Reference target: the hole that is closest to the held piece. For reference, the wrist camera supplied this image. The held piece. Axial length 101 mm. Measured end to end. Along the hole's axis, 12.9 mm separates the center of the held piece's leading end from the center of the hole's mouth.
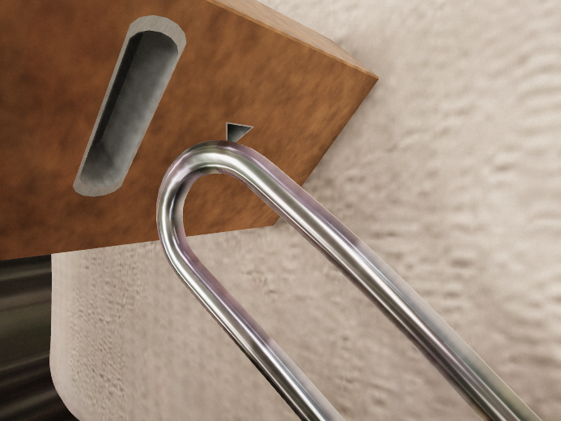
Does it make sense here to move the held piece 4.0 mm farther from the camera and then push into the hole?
No. That move goes the wrong way. Swing the held piece's back end 9° left and 12° closer to the camera, pivoting on its leading end. Shift the held piece 4.0 mm closer to the camera. Then slide it straight in.
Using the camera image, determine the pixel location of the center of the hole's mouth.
x=126, y=118
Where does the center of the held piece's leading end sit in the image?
x=168, y=170
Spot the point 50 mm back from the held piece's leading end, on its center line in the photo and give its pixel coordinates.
x=373, y=391
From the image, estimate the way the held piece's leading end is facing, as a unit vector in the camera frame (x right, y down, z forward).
[-0.69, -0.67, 0.26]
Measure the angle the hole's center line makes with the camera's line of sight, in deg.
41°
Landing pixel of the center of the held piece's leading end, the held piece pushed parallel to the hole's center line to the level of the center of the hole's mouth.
x=141, y=128
